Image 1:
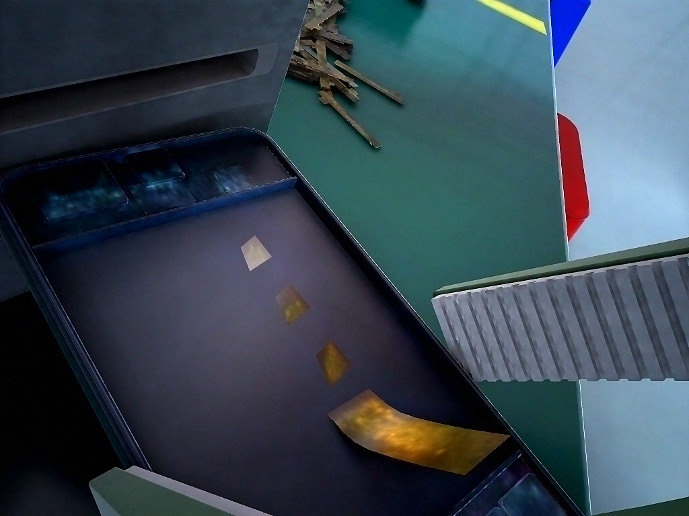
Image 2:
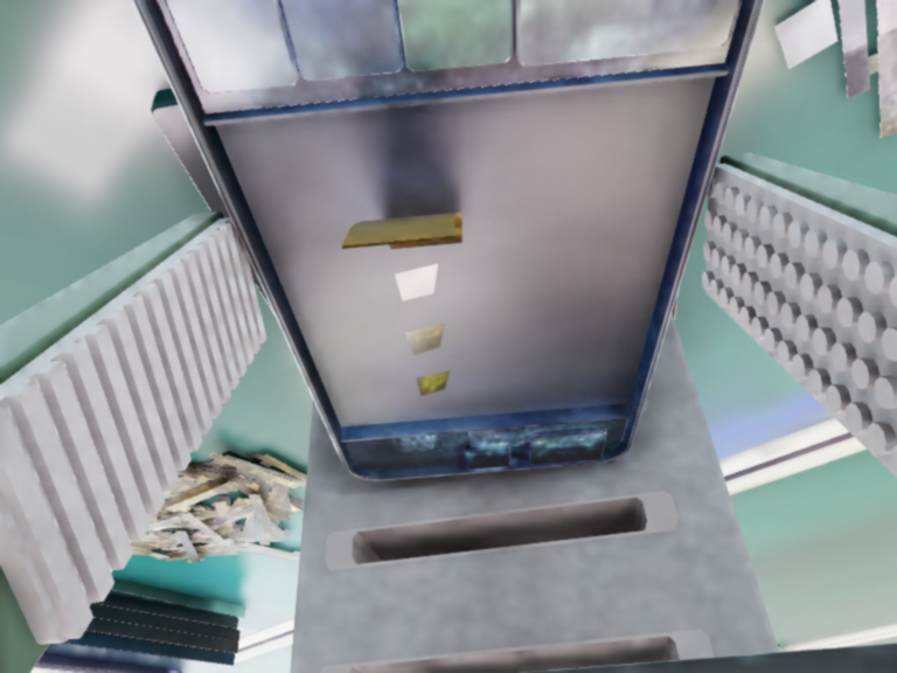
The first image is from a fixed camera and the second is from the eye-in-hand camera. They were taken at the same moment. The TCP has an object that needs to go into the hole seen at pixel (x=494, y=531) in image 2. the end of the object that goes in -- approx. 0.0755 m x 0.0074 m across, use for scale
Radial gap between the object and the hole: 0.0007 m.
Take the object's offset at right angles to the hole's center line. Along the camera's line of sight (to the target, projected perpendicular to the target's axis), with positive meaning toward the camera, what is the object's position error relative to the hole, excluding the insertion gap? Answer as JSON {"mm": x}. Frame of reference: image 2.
{"mm": -17.4}

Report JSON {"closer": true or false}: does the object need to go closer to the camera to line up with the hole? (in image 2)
{"closer": true}

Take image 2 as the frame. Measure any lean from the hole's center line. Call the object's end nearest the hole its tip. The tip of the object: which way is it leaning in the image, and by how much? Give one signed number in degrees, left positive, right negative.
7°
